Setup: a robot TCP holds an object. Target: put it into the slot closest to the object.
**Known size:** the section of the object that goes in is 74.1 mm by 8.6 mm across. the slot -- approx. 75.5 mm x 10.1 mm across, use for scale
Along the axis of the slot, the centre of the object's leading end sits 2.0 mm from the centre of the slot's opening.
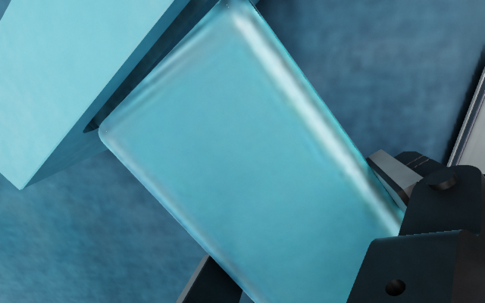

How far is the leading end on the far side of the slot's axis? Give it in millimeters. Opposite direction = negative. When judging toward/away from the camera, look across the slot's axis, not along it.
3
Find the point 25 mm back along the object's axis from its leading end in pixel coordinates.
[204, 121]
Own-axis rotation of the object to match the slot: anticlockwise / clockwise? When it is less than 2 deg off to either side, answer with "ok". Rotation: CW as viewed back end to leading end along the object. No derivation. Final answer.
ok
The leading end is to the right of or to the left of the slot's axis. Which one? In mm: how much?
0 mm
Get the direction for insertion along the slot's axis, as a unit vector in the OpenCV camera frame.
[-0.67, -0.73, -0.14]
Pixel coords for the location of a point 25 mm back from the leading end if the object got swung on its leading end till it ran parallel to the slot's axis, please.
[205, 121]
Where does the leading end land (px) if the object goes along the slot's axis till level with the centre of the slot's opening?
[151, 62]
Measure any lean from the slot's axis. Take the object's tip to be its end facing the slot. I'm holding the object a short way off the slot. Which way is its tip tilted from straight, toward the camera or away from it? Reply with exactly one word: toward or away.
toward
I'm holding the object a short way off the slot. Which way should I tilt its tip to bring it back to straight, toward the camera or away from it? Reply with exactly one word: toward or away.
away
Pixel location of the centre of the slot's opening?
[148, 61]
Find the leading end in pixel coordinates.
[155, 66]
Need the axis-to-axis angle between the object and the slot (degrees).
2 deg
